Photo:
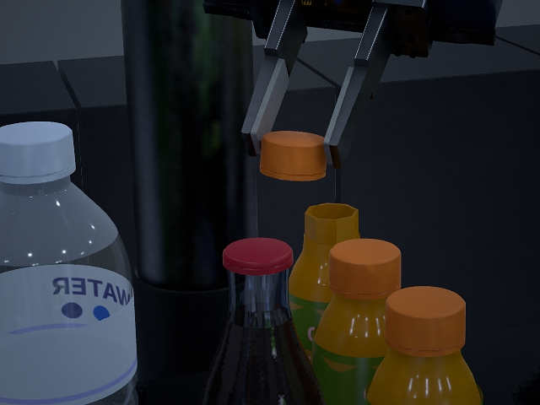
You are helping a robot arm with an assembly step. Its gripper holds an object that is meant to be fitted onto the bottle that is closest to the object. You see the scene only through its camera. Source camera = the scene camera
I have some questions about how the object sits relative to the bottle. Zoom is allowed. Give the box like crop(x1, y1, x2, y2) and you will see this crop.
crop(220, 70, 410, 260)
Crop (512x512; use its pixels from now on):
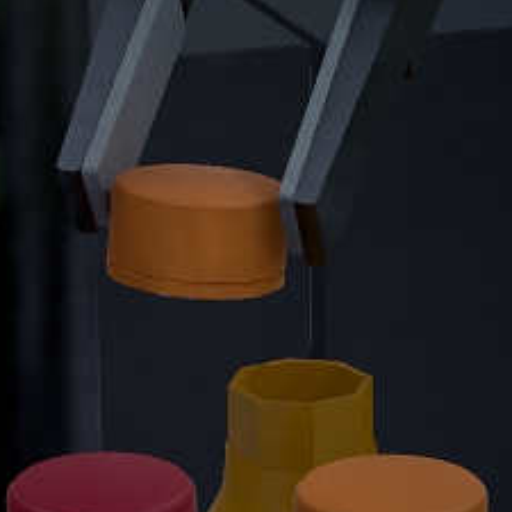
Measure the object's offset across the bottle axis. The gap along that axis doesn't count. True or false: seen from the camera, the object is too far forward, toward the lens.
True
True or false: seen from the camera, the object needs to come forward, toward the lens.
False
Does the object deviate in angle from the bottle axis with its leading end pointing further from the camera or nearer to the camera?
nearer
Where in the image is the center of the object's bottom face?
(195, 278)
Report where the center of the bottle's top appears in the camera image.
(300, 381)
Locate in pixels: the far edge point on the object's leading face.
(195, 257)
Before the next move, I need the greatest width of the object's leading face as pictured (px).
178
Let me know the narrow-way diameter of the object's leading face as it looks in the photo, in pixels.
43
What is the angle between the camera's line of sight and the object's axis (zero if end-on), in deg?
76.0
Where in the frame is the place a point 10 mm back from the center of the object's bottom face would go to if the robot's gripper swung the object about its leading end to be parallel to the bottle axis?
(194, 225)
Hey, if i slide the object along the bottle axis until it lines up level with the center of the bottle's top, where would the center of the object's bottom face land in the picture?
(197, 392)
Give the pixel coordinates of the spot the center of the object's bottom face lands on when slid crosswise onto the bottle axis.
(299, 267)
